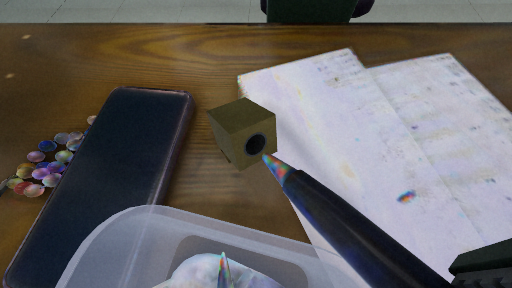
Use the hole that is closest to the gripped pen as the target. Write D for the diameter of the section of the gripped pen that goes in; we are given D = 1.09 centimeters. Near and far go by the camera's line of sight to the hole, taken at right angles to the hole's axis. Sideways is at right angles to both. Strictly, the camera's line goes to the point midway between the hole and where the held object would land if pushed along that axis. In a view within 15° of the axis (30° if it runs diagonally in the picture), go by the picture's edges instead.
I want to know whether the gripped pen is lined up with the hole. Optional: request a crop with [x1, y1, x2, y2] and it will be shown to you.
[200, 90, 330, 220]
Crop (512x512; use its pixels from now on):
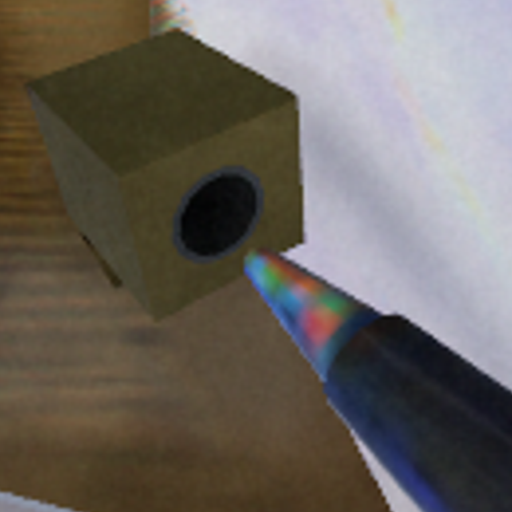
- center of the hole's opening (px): x=219, y=216
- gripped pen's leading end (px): x=250, y=252
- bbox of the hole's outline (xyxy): [179, 174, 257, 255]
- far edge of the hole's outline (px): x=242, y=237
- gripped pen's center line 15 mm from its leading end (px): x=343, y=337
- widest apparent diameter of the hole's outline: 92 px
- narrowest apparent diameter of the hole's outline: 64 px
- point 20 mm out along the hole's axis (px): x=323, y=307
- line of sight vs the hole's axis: 46 degrees
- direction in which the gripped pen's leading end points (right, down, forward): [-0.54, -0.48, 0.69]
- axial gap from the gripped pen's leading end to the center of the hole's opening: 11.2 mm
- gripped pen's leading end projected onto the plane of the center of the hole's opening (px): x=197, y=205
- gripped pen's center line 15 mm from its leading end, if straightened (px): x=342, y=335
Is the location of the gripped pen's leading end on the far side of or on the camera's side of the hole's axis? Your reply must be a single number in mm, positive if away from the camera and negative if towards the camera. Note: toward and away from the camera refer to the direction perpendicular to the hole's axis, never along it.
-4.1
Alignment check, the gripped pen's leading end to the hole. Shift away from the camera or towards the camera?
away
